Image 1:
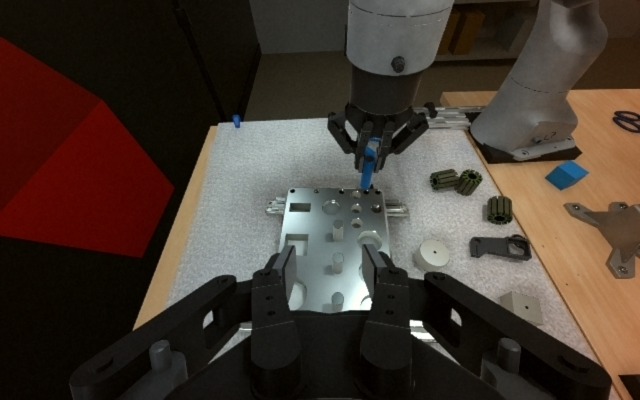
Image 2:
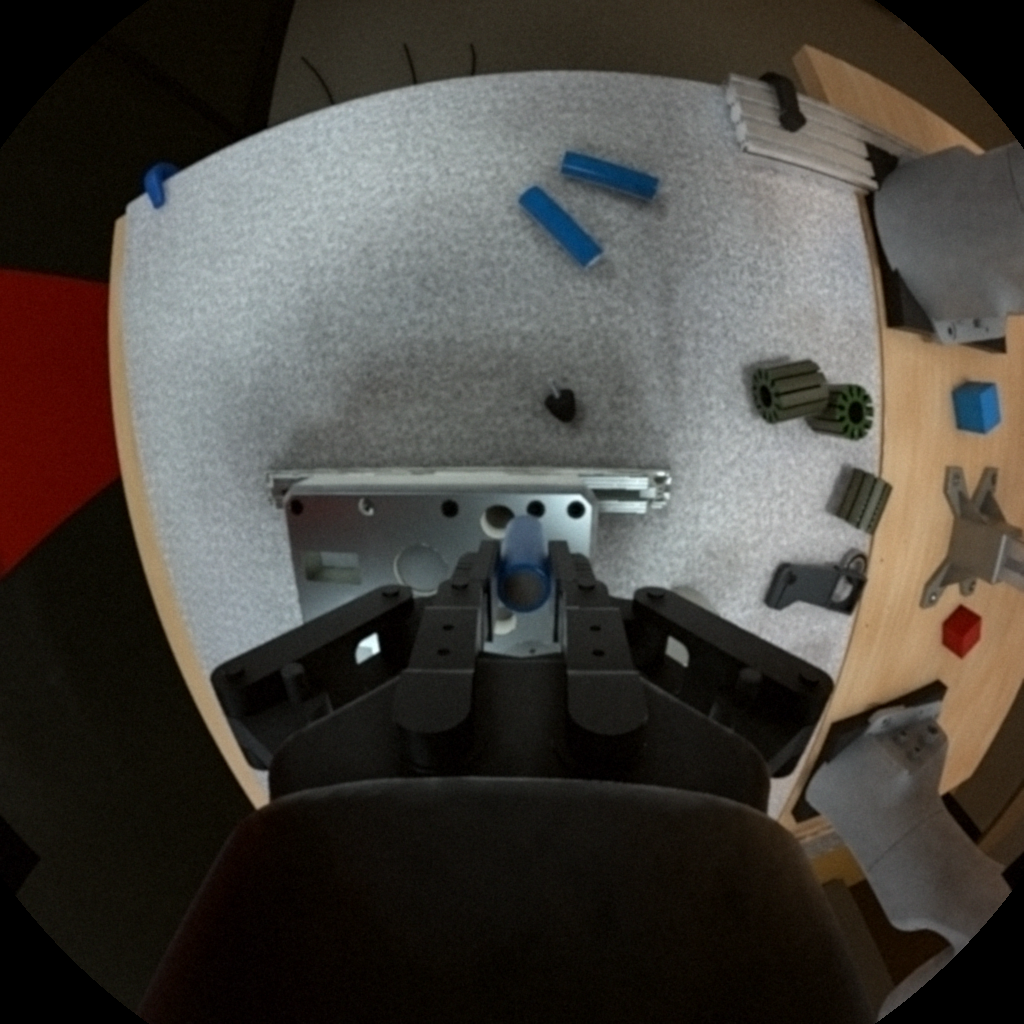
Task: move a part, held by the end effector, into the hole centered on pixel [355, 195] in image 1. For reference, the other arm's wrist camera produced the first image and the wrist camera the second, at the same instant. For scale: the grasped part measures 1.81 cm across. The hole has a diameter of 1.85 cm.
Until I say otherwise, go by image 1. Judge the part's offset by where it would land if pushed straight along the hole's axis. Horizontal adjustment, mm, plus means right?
-13 mm
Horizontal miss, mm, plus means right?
13 mm
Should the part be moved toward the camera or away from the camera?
toward the camera
